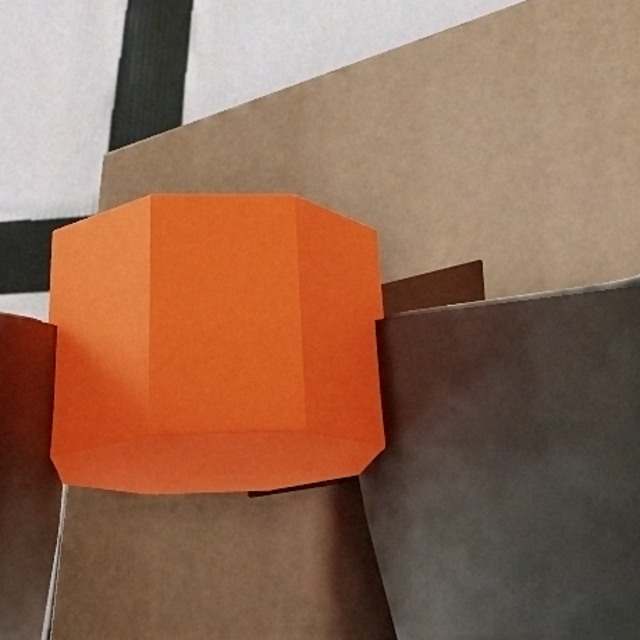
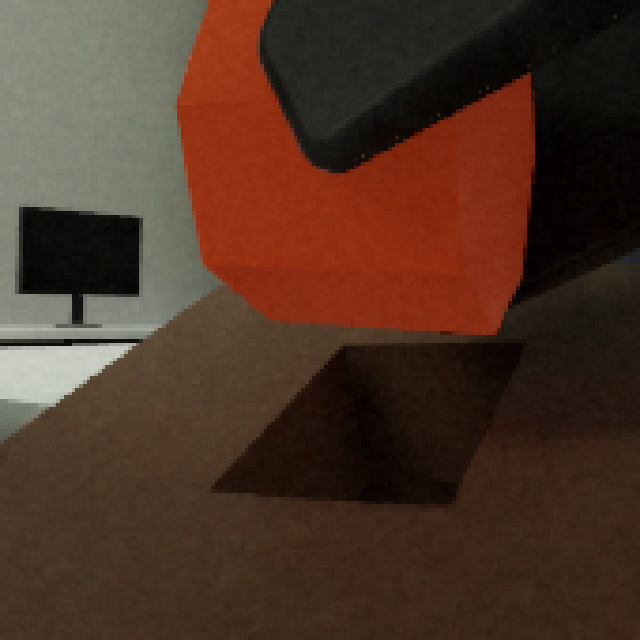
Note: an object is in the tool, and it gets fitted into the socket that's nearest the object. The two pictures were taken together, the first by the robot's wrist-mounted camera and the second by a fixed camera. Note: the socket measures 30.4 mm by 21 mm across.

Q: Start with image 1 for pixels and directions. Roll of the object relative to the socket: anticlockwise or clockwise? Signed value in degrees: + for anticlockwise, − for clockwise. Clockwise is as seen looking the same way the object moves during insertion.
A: 0
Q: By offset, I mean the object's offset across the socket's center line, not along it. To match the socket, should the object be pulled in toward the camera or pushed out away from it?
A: Pushed out
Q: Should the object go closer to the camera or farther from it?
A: Farther
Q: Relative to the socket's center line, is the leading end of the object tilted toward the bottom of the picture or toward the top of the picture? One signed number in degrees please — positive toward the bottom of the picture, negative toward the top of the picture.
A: -6
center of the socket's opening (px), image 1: [363, 380]
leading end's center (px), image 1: [313, 379]
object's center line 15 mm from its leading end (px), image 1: [212, 354]
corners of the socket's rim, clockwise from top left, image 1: [254, 316], [482, 258], [496, 459], [248, 498]
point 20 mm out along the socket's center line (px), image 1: [249, 326]
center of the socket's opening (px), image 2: [385, 409]
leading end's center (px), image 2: [399, 298]
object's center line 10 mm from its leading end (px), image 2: [388, 188]
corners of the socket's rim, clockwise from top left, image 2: [343, 344], [528, 340], [449, 506], [207, 491]
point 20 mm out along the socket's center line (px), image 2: [346, 199]
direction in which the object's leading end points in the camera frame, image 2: [0.11, 0.91, 0.39]
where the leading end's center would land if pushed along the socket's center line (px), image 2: [417, 405]
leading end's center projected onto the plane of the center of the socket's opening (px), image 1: [370, 405]
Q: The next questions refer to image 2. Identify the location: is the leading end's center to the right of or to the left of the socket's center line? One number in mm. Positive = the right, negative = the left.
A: 3.0
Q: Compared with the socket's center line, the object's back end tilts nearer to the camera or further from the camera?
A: nearer
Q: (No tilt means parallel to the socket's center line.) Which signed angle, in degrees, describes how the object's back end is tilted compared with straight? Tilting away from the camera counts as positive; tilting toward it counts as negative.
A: -5°
